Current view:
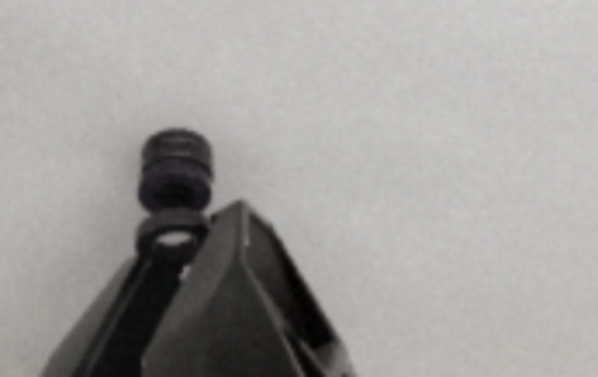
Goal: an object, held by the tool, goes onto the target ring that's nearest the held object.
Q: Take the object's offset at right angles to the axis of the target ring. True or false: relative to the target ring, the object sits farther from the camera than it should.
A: False
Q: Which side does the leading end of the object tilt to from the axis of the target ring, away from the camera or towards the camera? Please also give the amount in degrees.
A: Towards, 3.7°
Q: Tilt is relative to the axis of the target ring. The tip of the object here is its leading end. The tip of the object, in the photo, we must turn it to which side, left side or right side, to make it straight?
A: right
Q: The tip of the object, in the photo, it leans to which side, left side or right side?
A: left
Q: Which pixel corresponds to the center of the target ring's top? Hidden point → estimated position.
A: (174, 197)
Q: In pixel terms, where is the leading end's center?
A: (173, 231)
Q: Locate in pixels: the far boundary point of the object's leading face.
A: (173, 254)
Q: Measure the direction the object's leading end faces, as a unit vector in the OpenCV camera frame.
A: [-0.08, -0.83, 0.55]
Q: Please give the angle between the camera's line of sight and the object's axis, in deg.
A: 54.1°
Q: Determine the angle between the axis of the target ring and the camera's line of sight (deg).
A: 48.3°
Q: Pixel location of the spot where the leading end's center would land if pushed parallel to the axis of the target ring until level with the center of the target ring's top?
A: (174, 172)
